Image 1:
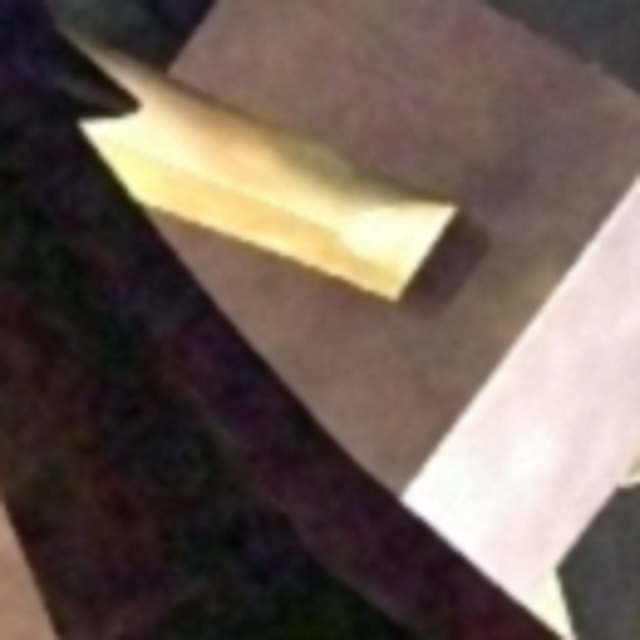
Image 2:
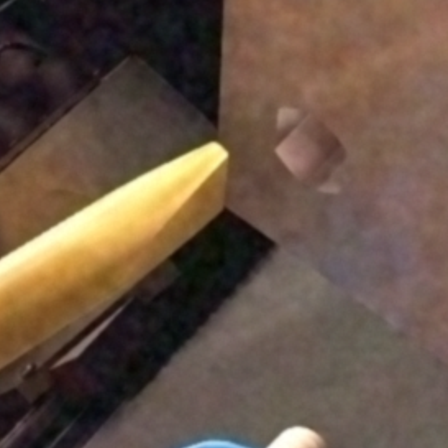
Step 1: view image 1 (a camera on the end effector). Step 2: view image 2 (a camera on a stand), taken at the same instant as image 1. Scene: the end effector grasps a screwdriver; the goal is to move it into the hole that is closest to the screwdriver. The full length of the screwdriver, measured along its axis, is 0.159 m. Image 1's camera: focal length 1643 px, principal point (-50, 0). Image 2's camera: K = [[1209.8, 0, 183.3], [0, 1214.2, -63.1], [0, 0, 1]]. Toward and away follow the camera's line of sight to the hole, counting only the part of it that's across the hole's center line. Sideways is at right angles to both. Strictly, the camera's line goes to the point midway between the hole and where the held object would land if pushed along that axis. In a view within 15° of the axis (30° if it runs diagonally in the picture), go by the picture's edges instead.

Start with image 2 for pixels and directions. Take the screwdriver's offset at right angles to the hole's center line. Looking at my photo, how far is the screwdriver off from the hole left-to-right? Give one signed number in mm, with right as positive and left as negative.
-6.5 mm
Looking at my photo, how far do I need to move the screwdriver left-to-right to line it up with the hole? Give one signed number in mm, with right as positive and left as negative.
+6.5 mm
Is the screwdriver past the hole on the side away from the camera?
Yes
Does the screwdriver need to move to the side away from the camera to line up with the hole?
No
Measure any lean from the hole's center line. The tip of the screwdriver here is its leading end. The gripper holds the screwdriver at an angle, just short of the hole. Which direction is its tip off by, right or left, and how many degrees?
Right, 12 degrees
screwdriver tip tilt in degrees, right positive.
12
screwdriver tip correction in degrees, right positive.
-12
